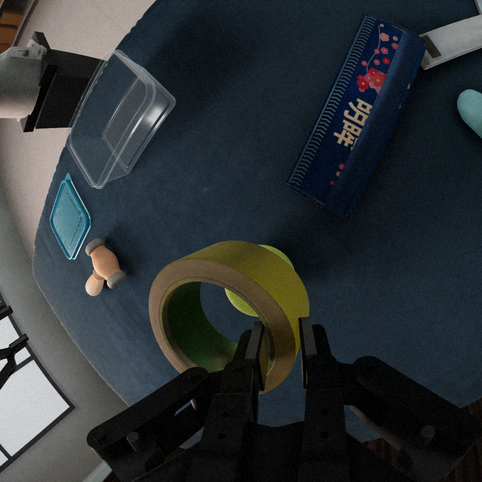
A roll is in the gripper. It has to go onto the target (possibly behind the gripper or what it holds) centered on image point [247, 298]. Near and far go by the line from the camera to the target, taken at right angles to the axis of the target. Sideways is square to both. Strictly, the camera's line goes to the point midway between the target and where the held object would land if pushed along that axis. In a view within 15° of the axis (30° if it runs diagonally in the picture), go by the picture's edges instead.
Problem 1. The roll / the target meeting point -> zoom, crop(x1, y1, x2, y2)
crop(110, 210, 310, 410)
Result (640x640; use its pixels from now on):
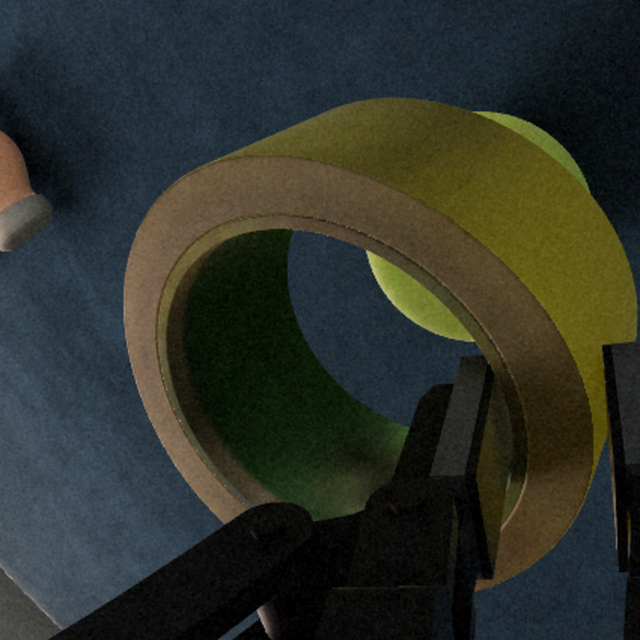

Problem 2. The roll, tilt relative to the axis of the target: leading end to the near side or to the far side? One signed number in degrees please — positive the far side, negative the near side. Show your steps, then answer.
Leading end at [421, 307]
30 mm back along its center line: [366, 366]
If it were straight, that would be at [368, 379]
The difference has a component of 8.0 px to the near side
At about 3.24 px/mm, that's 8.0 / 3.24 = 2.5 mm
Its tail end leans asin(2.5 / 30) = 5° that way, so its leading end points to the far side
Final answer: 5

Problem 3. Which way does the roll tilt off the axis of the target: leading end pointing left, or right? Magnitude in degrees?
Right, 4°

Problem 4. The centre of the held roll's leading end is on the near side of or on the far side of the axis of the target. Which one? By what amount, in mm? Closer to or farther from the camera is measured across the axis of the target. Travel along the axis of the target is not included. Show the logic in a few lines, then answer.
Leading end at [421, 307], target at [439, 283]
Gap along the axis ≈ 7.6 mm
Pushed straight on, it lands at [432, 291]
Its miss has a component of 10.6 px to the far side
Scale that way ≈ 3.16 px/mm
Offset = 10.6 / 3.16 = 3.4 mm
Final answer: Far side, 3.4 mm

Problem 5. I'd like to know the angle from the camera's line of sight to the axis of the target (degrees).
38°

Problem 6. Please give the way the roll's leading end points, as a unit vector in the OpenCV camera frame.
[0.39, -0.20, 0.90]
